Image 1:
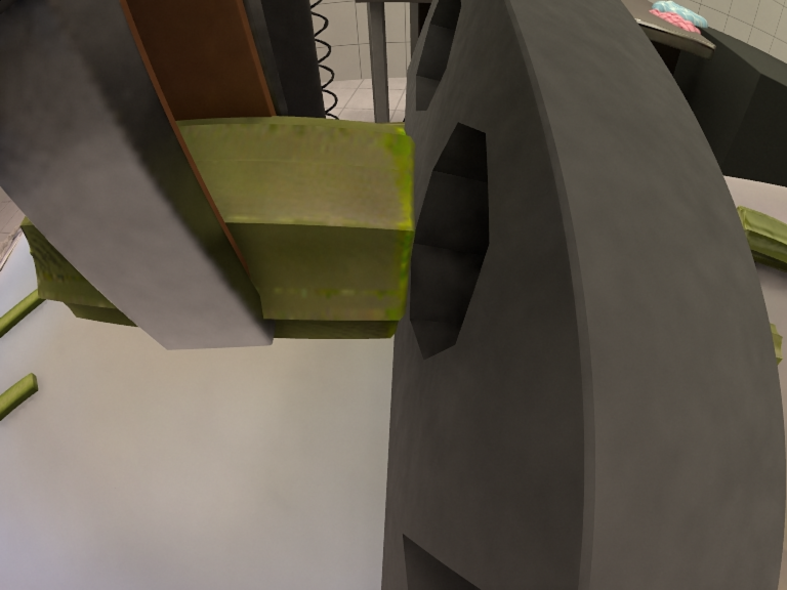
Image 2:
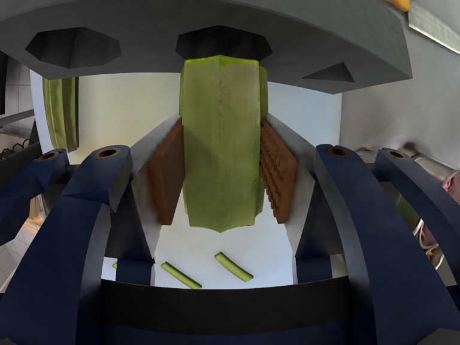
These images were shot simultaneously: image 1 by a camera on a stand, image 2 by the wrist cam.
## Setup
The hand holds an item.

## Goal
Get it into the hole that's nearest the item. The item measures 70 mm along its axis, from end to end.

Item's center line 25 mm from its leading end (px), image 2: [221, 120]
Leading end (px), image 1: [401, 231]
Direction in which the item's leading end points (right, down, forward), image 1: [0.99, 0.05, 0.10]
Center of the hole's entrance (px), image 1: [440, 238]
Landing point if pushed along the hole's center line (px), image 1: [440, 237]
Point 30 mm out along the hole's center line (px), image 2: [221, 114]
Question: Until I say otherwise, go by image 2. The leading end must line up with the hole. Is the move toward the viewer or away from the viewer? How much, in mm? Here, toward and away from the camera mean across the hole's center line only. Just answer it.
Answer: Away, 0.1 mm
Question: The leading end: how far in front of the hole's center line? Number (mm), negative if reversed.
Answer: 0.1
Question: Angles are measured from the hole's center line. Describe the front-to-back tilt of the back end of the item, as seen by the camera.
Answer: Leaning away from the camera
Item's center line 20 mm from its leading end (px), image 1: [293, 225]
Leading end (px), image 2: [221, 65]
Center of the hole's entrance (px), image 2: [221, 50]
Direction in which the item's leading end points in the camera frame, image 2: [0.01, -0.97, -0.26]
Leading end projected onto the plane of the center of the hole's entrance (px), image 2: [222, 50]
